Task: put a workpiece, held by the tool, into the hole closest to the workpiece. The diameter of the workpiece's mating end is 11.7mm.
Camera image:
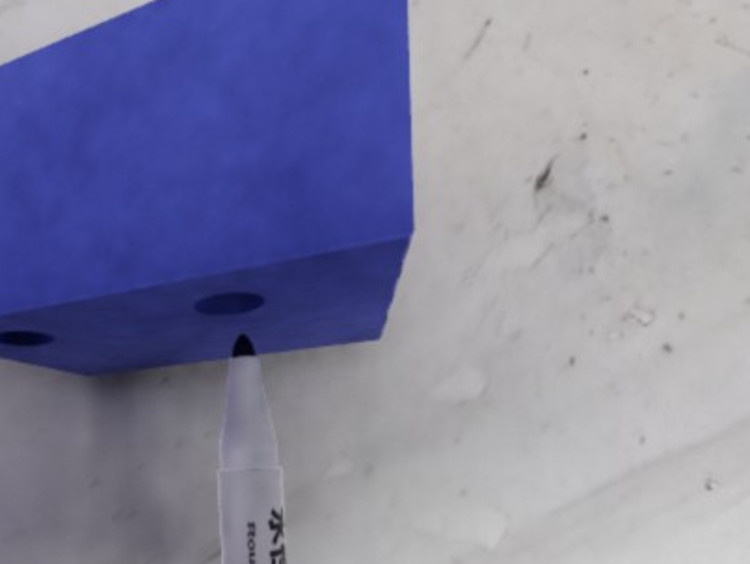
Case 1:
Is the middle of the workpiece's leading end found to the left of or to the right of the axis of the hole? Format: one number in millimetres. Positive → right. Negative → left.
2.2
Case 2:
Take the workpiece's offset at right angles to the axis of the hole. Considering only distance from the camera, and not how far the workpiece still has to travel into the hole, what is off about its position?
It is too far from the camera
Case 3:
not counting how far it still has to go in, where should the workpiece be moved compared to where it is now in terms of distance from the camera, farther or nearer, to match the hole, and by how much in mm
nearer, 9.0 mm
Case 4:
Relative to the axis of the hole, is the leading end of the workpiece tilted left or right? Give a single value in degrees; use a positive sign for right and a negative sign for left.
0
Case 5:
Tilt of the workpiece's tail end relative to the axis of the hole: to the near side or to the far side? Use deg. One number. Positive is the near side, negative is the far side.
2
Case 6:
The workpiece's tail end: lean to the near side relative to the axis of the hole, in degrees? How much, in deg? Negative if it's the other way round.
2
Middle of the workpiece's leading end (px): [242, 333]
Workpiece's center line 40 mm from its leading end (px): [252, 532]
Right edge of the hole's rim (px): [265, 301]
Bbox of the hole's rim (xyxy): [193, 292, 264, 315]
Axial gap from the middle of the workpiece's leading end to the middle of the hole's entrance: 3.2 mm
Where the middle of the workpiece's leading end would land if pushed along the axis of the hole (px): [241, 317]
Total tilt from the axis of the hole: 2°
